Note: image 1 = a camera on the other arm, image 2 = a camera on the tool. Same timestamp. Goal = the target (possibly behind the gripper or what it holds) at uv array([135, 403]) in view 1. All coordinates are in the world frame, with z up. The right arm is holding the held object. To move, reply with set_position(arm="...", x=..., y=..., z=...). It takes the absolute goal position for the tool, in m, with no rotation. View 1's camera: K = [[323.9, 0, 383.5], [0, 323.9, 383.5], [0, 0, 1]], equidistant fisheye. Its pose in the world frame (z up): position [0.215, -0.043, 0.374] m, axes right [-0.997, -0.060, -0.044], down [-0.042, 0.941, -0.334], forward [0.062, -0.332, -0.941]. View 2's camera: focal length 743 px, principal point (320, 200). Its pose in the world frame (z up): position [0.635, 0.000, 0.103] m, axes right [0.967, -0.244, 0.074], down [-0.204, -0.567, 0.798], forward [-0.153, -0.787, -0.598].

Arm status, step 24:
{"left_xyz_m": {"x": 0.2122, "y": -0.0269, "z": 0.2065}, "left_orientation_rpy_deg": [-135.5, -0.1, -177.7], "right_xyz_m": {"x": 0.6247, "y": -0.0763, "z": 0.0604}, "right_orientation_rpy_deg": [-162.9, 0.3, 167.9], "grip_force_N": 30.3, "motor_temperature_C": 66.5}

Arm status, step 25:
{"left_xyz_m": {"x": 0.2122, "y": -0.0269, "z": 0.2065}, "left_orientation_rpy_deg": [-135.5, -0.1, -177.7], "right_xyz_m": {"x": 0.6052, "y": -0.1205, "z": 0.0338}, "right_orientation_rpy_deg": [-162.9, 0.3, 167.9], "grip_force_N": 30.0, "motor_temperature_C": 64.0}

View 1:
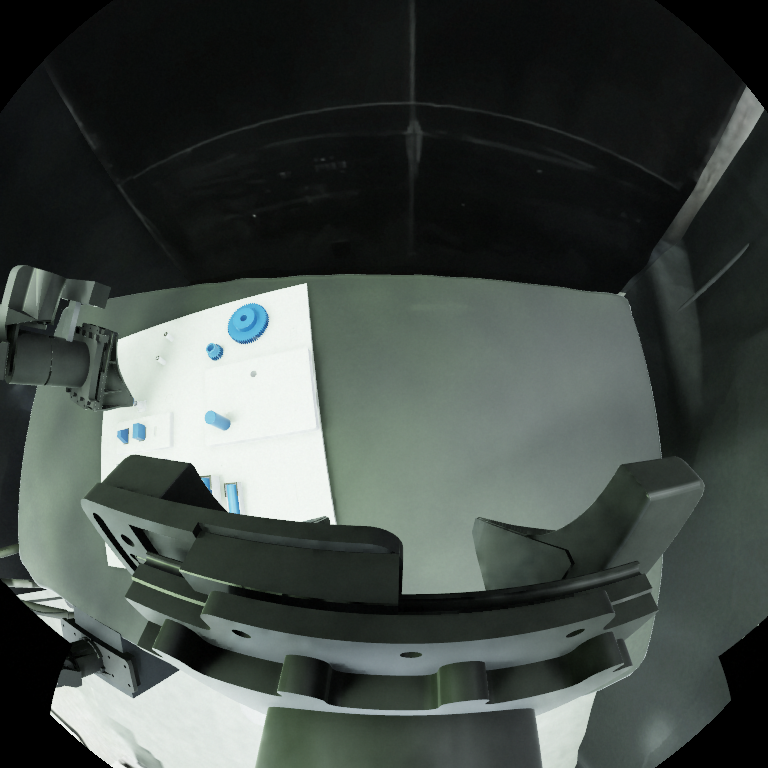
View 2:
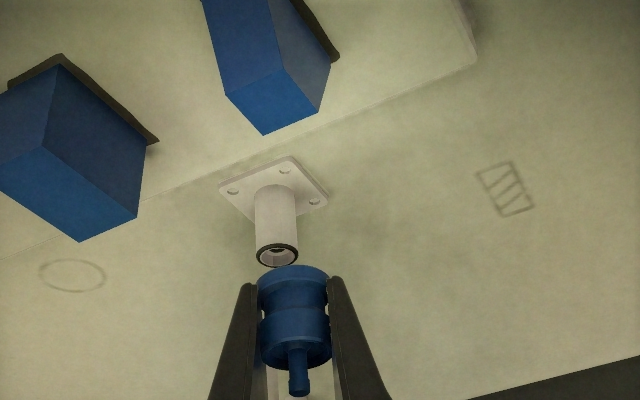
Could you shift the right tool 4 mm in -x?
set_position(arm="right", x=0.6012, y=-0.1205, z=0.0338)
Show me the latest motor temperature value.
64.0 C
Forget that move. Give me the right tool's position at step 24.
{"x": 0.6247, "y": -0.0763, "z": 0.0604}
